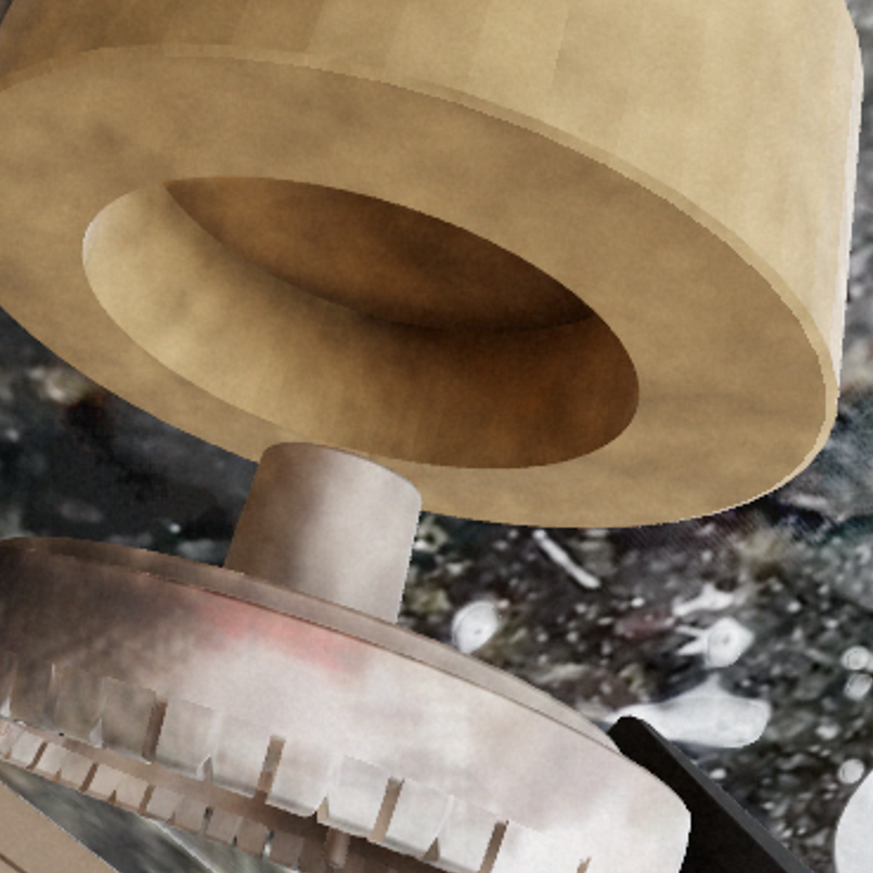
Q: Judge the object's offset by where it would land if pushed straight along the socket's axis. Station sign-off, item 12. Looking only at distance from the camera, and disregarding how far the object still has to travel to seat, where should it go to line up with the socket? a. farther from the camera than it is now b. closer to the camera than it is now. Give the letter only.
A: a

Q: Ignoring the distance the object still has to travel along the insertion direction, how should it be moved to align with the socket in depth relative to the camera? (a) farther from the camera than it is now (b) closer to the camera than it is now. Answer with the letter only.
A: a

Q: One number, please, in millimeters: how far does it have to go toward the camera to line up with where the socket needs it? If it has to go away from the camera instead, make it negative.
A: -9.0 mm

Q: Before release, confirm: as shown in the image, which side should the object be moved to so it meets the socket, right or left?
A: Left
